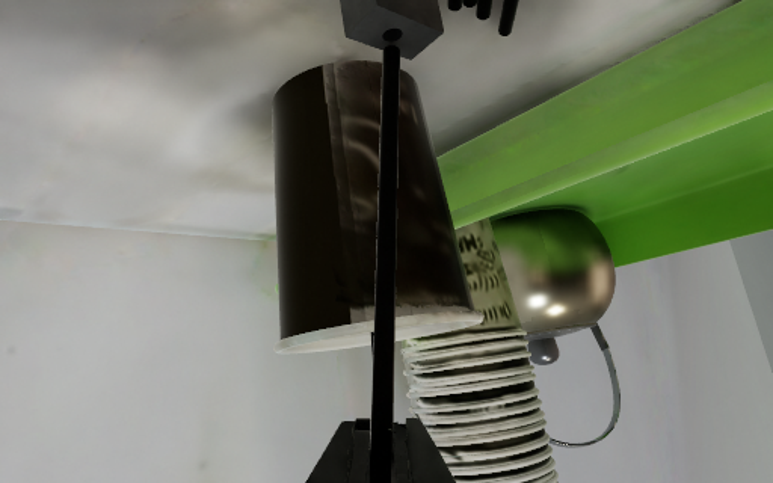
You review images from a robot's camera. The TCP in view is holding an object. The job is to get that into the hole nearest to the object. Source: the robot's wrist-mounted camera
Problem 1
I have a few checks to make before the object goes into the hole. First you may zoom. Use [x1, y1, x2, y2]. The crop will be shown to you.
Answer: [310, 0, 500, 190]
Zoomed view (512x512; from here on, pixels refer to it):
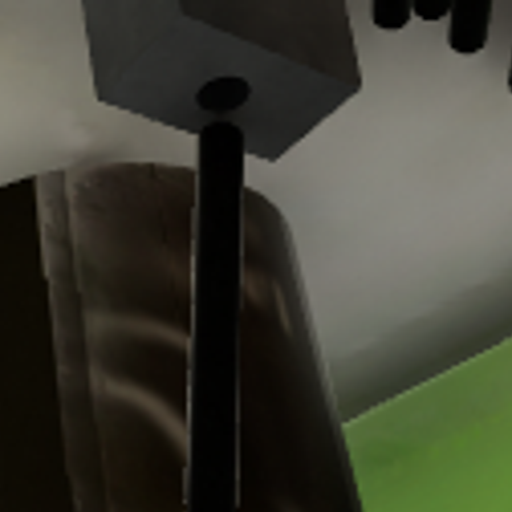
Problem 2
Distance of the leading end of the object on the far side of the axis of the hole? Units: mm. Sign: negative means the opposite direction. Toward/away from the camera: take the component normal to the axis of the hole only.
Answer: 3
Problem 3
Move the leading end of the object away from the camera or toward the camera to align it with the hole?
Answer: toward
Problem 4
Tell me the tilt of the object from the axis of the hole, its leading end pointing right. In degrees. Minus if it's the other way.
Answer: 9
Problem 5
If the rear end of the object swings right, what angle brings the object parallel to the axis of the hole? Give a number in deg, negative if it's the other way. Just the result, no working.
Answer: 9
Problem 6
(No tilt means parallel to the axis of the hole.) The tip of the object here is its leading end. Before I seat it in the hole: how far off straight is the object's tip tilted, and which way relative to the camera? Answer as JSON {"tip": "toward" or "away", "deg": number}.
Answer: {"tip": "away", "deg": 5}
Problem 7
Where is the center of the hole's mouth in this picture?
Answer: [223, 94]
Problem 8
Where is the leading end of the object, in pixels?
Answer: [220, 138]
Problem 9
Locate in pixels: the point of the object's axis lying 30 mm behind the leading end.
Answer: [212, 442]
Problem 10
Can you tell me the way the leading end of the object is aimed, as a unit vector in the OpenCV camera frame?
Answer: [0.02, -0.95, 0.31]
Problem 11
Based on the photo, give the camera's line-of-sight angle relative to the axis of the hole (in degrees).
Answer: 54°
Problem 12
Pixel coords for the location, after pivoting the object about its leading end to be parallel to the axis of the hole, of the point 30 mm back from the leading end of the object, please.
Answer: [273, 448]
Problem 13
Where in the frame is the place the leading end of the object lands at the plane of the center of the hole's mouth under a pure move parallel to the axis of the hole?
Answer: [216, 115]
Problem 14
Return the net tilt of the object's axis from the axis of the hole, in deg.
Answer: 10°
